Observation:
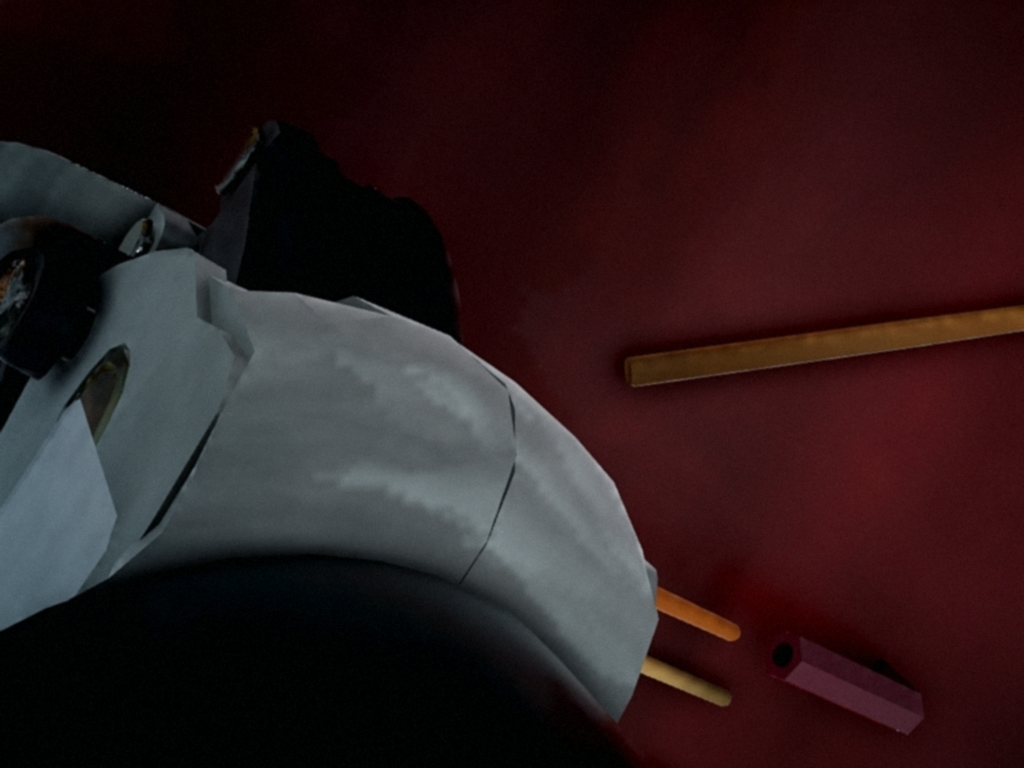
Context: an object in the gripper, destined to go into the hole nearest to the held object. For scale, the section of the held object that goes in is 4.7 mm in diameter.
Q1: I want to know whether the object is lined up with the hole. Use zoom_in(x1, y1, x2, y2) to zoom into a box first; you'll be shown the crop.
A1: zoom_in(610, 568, 810, 768)
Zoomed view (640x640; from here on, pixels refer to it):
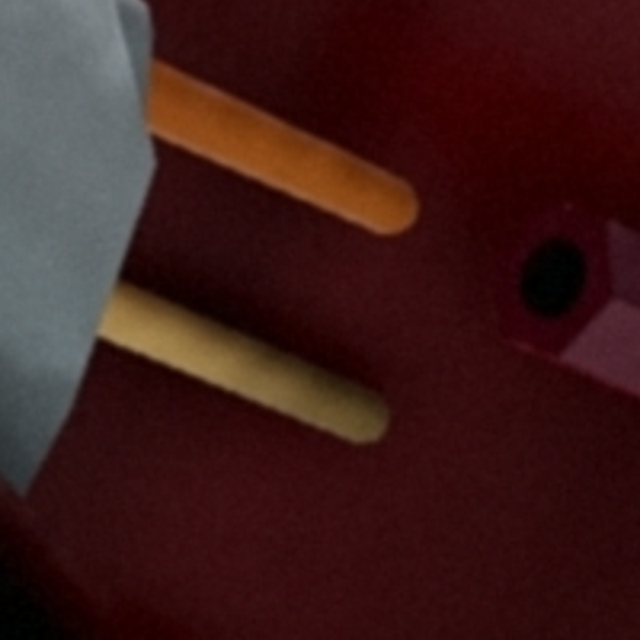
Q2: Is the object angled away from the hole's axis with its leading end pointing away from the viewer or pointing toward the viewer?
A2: Away
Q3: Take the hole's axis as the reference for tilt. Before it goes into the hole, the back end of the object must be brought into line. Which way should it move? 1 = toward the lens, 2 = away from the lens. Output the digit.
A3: 2
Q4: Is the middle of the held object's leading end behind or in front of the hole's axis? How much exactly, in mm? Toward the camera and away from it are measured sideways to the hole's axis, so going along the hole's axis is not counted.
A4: 6.6 mm behind
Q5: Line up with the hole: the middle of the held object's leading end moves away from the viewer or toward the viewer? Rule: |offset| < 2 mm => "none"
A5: Toward
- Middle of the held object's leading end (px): (401, 210)
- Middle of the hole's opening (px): (552, 277)
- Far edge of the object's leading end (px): (381, 201)
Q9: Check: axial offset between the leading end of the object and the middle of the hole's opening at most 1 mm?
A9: No
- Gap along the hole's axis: 10.3 mm
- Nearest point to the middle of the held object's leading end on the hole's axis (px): (460, 235)
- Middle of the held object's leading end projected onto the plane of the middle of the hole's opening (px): (492, 252)
